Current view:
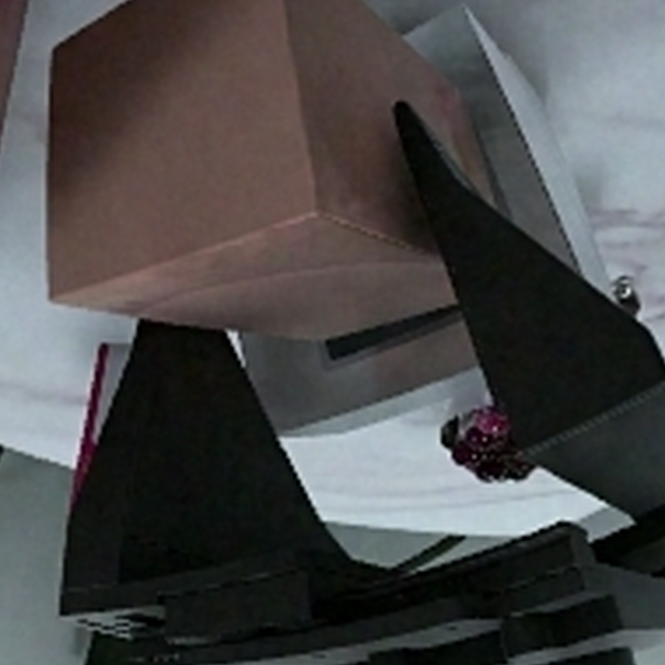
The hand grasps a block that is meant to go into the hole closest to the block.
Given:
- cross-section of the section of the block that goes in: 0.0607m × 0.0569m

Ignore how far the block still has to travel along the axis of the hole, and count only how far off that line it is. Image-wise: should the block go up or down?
Down

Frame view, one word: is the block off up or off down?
up

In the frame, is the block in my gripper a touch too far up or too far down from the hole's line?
up

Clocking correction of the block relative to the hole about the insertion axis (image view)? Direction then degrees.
CCW 6 deg

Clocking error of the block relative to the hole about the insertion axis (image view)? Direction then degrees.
CW 6 deg

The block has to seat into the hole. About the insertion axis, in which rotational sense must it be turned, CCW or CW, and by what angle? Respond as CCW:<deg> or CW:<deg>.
CCW:6
